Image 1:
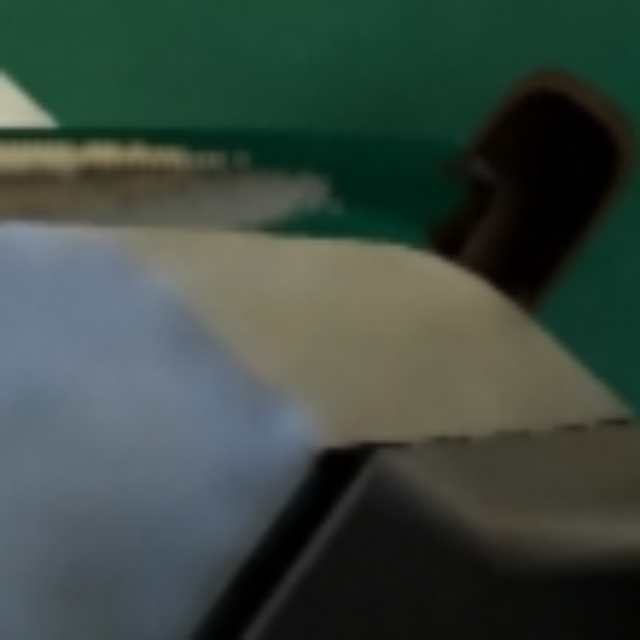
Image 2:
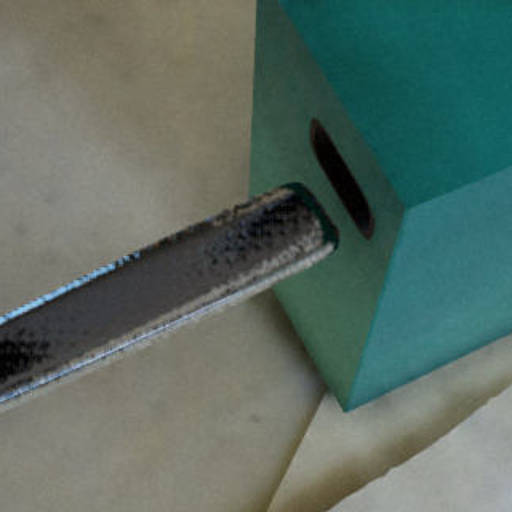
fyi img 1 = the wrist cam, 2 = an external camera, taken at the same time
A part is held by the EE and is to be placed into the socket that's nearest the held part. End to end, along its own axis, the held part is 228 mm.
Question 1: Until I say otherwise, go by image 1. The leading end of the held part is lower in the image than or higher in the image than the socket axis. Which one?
Lower
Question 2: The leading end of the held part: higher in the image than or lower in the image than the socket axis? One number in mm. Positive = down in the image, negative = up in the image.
2.3
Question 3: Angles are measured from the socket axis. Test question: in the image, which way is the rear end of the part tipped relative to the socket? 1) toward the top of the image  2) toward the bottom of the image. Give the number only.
2
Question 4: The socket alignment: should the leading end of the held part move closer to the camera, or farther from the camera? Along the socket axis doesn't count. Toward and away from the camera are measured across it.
Closer
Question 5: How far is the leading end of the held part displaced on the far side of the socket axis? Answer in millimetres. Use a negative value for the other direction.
3.3
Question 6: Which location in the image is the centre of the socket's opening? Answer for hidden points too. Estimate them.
(507, 218)
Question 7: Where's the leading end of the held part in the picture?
(435, 238)
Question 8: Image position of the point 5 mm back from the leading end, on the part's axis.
(407, 239)
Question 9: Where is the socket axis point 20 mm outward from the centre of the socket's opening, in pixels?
(405, 196)
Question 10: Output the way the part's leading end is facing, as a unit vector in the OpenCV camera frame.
[0.43, 0.18, 0.88]
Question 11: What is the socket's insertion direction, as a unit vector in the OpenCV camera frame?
[0.41, 0.25, 0.88]
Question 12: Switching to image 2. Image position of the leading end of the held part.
(324, 212)
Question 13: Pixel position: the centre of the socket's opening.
(341, 179)
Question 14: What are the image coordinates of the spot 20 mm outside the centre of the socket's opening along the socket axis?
(232, 221)
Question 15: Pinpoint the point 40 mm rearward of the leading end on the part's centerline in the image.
(103, 316)
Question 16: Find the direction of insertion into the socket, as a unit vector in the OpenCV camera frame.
[0.83, -0.42, 0.37]
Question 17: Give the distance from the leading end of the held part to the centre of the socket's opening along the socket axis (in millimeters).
4.9 mm
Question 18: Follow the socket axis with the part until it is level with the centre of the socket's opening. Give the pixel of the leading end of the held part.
(350, 201)
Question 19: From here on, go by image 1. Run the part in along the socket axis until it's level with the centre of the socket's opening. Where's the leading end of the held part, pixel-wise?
(459, 242)
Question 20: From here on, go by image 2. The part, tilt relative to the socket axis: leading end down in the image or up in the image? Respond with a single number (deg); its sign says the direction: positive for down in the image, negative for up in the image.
-3
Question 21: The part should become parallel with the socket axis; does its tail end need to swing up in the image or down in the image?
Up
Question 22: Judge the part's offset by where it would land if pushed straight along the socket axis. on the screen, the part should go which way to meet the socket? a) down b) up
b
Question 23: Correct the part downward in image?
No
